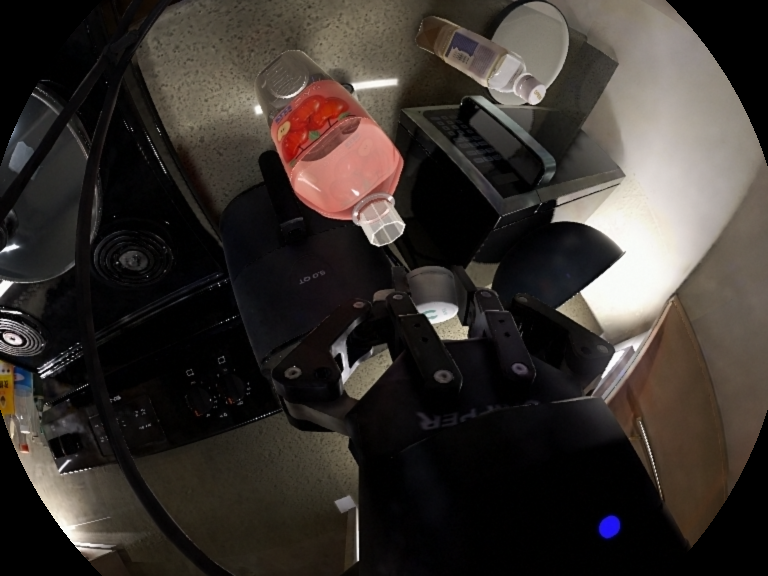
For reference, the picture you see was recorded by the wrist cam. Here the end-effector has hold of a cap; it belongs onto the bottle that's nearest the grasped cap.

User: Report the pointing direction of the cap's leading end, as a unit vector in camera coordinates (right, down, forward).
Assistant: [-0.04, -0.86, 0.51]
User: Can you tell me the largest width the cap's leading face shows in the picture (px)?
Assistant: 51
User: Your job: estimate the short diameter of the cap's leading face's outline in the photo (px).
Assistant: 27
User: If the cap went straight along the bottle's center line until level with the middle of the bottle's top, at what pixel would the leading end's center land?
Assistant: [397, 229]
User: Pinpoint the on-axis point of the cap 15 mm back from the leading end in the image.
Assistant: [431, 301]
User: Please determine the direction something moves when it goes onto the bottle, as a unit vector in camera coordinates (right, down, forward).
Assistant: [-0.44, -0.83, 0.34]
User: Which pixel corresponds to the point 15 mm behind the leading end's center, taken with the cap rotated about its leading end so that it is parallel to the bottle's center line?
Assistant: [440, 300]
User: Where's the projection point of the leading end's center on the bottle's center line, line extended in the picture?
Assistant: [418, 285]
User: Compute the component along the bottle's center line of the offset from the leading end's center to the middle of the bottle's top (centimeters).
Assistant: 4.11
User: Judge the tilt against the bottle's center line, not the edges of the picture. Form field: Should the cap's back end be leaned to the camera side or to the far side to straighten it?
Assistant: The back end should be leaned 16° to the far side.
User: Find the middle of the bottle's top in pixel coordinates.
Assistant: [388, 234]
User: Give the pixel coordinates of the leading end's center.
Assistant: [428, 280]
